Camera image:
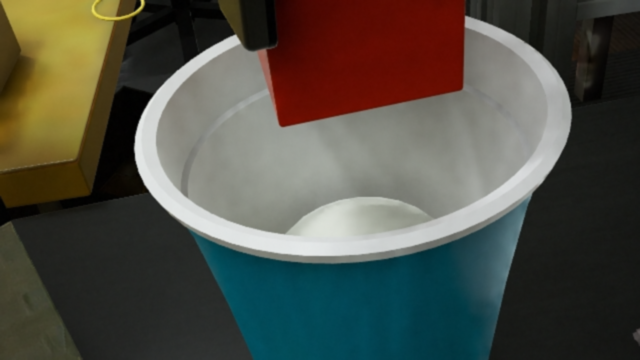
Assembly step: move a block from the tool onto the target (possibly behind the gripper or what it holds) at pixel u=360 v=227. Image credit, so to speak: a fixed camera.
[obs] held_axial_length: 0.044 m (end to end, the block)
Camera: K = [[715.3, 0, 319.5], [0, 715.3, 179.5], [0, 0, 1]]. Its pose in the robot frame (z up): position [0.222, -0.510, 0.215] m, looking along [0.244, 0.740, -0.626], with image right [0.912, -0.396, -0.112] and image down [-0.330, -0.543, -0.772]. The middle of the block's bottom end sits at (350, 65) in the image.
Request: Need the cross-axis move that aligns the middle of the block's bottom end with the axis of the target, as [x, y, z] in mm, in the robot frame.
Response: [-7.6, -13.7, 0.0]
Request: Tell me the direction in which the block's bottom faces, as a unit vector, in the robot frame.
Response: [-0.01, 0.00, -1.00]
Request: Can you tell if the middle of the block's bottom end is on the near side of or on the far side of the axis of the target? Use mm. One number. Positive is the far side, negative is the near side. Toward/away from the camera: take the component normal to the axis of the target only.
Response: +15.5
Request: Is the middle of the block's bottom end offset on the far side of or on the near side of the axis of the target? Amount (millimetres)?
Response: 15.5 mm to the far side
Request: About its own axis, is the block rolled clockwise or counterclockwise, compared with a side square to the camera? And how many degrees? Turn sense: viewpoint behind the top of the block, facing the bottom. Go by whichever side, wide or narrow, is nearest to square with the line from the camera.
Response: 11° counterclockwise
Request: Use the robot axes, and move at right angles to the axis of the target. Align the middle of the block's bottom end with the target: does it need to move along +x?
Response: no
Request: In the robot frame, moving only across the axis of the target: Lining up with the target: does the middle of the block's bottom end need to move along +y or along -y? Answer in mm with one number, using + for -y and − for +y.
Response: +13.7
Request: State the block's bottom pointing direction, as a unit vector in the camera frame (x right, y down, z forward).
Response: [0.11, 0.78, 0.62]
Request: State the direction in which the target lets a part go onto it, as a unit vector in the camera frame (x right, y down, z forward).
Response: [0.11, 0.77, 0.63]
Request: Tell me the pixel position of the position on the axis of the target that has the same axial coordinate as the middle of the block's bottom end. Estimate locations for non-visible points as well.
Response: (346, 99)
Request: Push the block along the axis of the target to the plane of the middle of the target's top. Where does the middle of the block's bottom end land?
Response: (362, 190)
